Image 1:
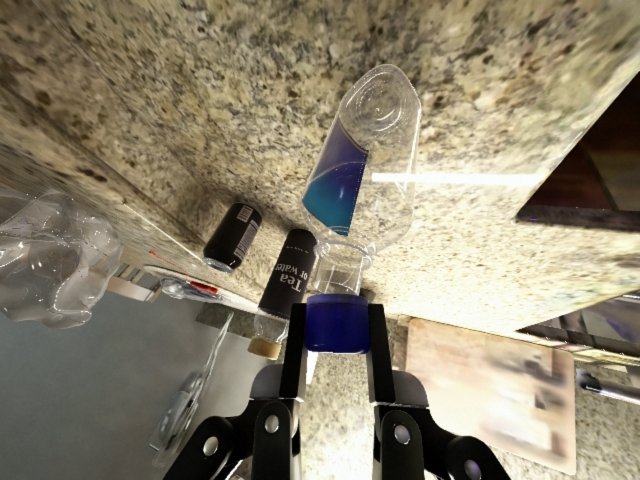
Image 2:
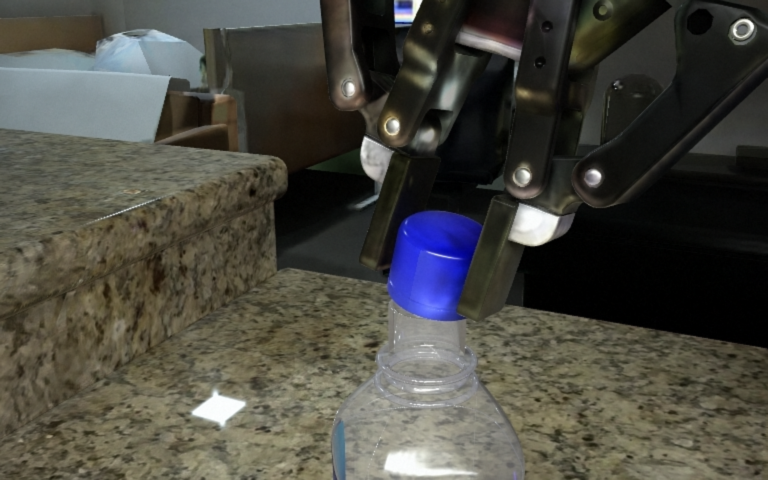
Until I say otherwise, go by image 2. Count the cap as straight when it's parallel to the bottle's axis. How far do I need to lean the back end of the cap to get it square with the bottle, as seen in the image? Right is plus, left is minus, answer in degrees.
-9°

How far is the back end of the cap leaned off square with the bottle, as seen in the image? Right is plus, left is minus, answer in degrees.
9°

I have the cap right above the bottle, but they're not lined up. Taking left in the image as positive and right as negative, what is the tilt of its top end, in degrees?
-9°

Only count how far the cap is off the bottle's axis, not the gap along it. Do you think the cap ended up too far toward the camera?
Yes

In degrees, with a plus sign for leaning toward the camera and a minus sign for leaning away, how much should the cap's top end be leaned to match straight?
-10°

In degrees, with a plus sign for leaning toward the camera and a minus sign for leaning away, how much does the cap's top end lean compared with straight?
+10°

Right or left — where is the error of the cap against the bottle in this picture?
Right

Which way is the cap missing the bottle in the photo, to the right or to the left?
It's missing it to the right.

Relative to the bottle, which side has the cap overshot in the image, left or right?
Right
